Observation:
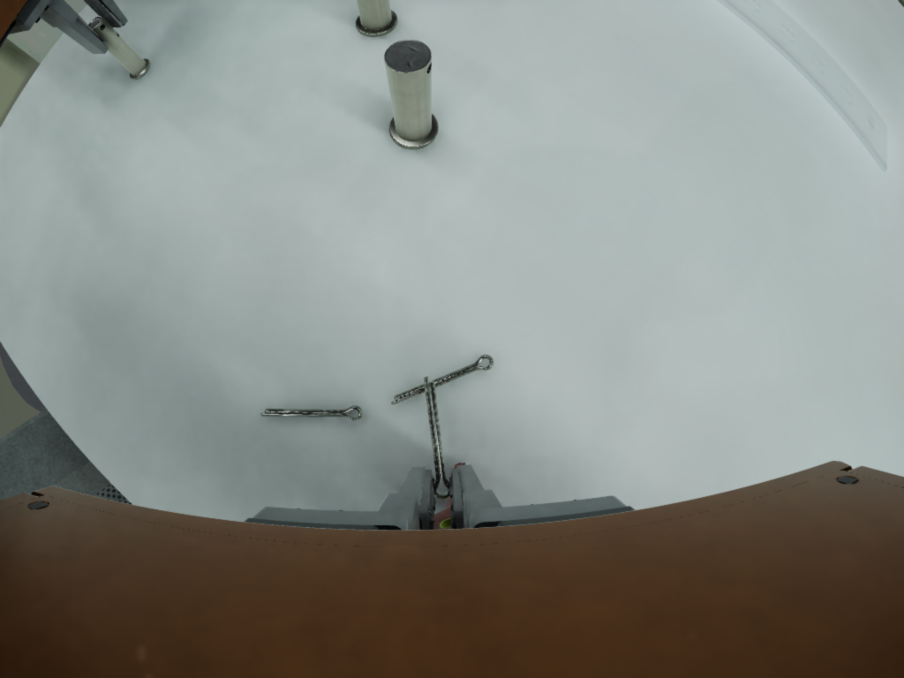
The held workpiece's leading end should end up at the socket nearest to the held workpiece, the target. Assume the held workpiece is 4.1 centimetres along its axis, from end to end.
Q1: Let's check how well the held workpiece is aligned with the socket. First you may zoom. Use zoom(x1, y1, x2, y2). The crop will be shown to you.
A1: zoom(330, 390, 510, 570)
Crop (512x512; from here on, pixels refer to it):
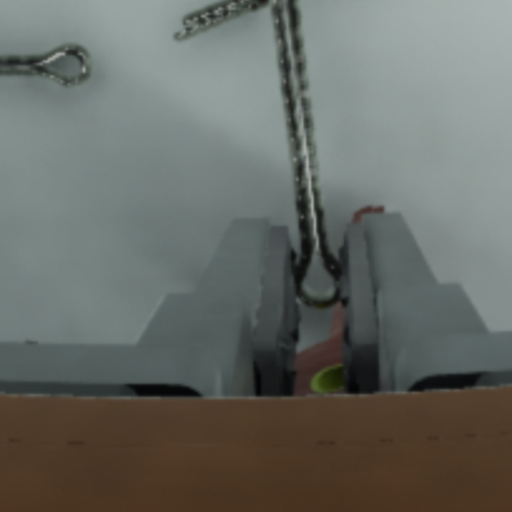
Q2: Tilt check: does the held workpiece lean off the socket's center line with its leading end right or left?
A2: Left
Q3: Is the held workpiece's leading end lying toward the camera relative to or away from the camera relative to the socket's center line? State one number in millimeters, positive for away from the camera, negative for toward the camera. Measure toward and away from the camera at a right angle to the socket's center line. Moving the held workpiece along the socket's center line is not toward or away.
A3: -2
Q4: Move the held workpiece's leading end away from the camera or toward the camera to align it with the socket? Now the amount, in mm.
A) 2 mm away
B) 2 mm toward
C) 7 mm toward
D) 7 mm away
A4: A
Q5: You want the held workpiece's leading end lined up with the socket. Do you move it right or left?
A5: Right
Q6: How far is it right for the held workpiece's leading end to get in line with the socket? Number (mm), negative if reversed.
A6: 1
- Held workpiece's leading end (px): (322, 307)
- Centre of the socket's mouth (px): (356, 373)
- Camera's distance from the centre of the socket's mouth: 14.6 cm
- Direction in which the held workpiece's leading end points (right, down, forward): [0.11, 0.99, -0.02]
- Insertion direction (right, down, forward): [0.28, 0.96, -0.02]
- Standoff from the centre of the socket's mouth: 10 mm
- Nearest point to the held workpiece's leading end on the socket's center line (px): (332, 298)
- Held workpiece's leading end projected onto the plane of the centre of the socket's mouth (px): (347, 382)
